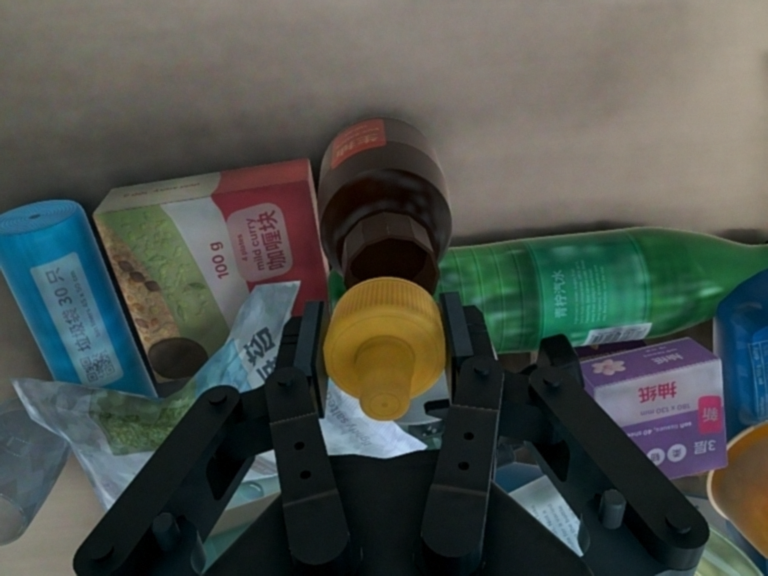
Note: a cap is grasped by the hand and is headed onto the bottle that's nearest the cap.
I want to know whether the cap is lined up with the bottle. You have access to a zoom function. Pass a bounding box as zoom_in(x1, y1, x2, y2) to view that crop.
zoom_in(300, 200, 530, 430)
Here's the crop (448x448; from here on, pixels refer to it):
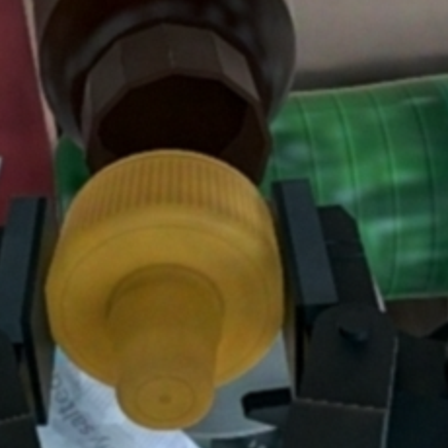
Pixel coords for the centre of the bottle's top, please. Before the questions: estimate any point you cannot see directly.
(180, 151)
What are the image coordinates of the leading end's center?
(168, 236)
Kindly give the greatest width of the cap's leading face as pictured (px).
210
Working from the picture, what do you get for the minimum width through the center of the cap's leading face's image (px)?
171
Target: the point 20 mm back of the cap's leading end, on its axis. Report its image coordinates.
(170, 305)
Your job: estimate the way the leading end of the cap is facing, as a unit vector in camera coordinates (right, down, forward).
[-0.02, -0.53, 0.85]
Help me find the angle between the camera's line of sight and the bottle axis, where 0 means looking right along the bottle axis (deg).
31
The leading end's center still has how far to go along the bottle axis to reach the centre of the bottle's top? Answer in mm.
10.6 mm
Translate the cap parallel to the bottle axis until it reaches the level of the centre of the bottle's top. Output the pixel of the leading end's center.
(162, 205)
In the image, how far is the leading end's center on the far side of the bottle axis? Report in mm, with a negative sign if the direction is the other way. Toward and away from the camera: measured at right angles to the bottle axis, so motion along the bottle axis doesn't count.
+11.0
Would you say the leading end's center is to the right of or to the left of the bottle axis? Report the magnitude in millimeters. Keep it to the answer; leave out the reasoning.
5.1 mm left
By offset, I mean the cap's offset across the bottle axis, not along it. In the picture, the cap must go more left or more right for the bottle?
More right
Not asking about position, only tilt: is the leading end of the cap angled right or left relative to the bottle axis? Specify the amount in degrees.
4 degrees right
